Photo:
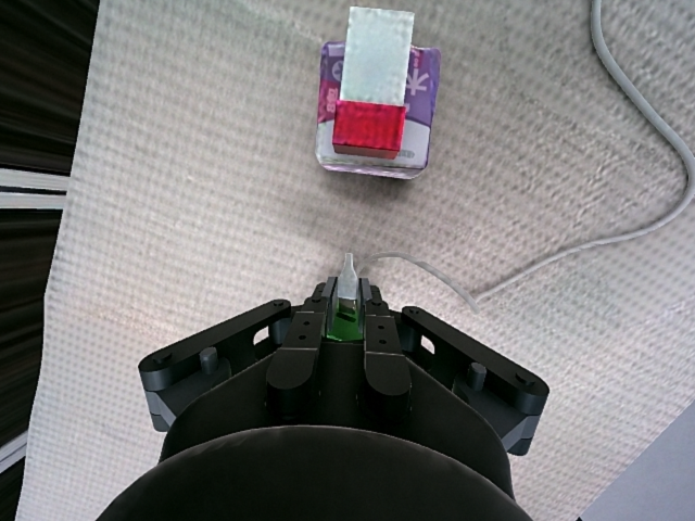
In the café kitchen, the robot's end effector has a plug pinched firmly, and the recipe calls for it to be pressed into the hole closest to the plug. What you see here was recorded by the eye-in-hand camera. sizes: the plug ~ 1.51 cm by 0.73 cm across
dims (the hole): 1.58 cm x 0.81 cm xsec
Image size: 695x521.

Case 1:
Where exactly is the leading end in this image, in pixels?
(347, 312)

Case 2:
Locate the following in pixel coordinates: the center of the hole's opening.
(345, 317)

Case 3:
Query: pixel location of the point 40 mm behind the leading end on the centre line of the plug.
(348, 259)

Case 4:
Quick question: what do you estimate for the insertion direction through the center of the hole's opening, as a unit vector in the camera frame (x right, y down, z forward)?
[-0.27, 0.94, 0.22]

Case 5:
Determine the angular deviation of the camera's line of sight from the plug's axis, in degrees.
65 degrees

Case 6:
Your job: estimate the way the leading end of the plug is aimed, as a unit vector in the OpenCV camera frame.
[-0.03, 0.98, 0.20]

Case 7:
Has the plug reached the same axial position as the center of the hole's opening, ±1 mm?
No

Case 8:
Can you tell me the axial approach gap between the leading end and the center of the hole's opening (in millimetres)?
5.0 mm

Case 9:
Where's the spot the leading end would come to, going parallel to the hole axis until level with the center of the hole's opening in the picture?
(345, 318)

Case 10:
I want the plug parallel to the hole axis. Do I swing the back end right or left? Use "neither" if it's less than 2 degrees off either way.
Right

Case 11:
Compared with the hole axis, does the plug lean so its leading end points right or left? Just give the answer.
Right

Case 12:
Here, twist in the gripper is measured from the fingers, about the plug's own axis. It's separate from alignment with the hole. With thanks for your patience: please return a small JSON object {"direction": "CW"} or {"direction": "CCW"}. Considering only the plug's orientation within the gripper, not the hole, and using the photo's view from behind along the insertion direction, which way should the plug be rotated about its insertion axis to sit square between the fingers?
{"direction": "CCW"}

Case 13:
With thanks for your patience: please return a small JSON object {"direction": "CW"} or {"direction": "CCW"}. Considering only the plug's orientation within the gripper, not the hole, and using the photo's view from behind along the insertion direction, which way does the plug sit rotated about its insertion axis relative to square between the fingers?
{"direction": "CW"}
